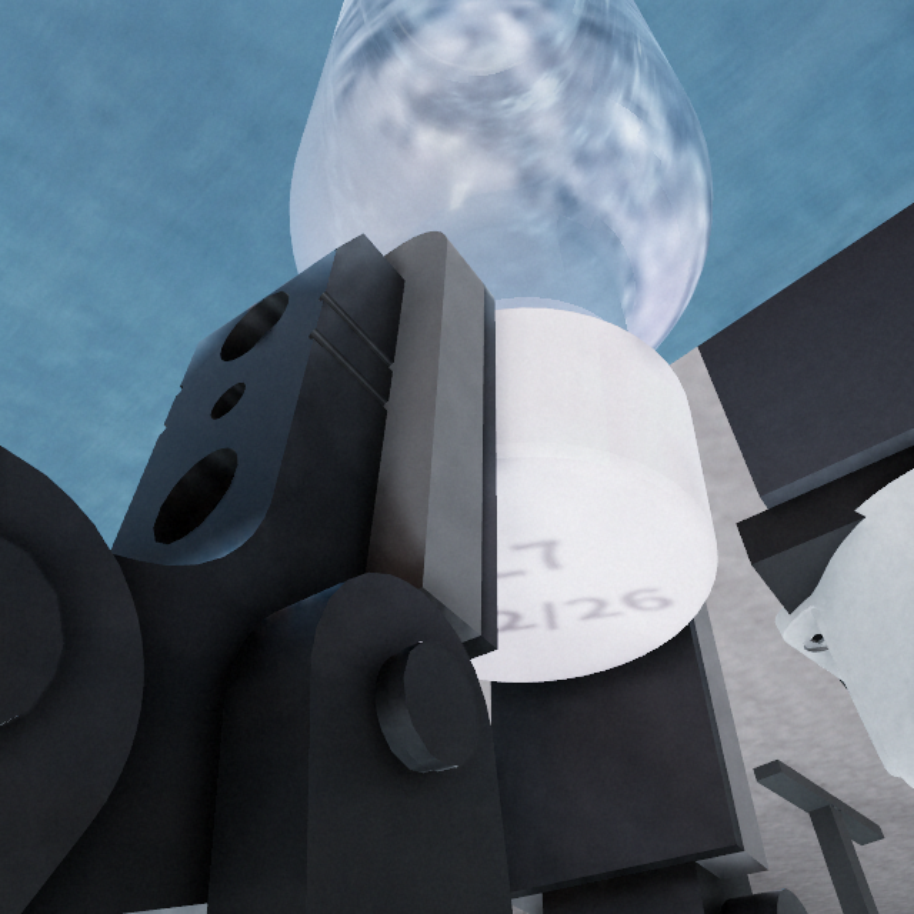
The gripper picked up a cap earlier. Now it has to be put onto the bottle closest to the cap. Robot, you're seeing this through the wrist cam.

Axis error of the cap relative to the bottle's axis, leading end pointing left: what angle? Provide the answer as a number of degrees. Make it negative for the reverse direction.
-3
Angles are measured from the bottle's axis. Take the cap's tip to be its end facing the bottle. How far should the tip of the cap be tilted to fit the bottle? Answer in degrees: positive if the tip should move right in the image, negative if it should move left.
-3°
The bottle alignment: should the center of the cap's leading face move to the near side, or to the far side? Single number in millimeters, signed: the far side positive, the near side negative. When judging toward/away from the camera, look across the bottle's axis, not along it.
1.8
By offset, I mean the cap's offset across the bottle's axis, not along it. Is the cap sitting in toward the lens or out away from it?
in
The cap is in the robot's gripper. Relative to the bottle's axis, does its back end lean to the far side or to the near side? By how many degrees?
1 degree to the far side
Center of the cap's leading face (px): [521, 443]
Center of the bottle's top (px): [516, 403]
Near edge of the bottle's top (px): [502, 298]
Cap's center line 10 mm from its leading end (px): [525, 522]
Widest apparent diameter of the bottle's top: 248 px
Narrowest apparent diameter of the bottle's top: 189 px
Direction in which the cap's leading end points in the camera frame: [0.02, -0.71, 0.70]
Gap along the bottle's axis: 8.2 mm
